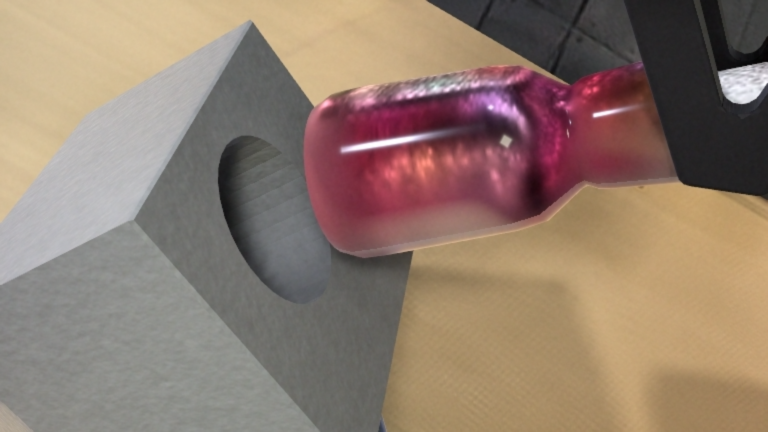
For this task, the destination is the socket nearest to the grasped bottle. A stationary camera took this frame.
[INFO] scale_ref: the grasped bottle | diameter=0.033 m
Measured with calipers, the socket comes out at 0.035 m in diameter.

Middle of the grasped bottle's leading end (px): [334, 178]
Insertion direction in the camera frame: [-0.83, 0.37, 0.41]
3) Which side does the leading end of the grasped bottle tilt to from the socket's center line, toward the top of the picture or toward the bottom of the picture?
Up
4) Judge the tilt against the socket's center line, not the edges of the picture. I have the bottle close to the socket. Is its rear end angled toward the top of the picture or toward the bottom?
Bottom
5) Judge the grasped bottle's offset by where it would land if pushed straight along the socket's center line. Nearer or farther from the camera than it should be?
farther
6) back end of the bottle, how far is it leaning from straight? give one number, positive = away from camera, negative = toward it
+3°
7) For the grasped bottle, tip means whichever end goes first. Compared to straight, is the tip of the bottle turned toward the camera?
Yes
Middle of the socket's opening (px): [278, 218]
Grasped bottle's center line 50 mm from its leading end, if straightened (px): [563, 69]
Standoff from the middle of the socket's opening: 0.99 cm
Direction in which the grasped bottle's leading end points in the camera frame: [-0.93, 0.15, 0.34]
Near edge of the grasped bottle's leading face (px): [304, 192]
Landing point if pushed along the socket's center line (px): [294, 197]
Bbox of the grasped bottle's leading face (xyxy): [299, 102, 363, 254]
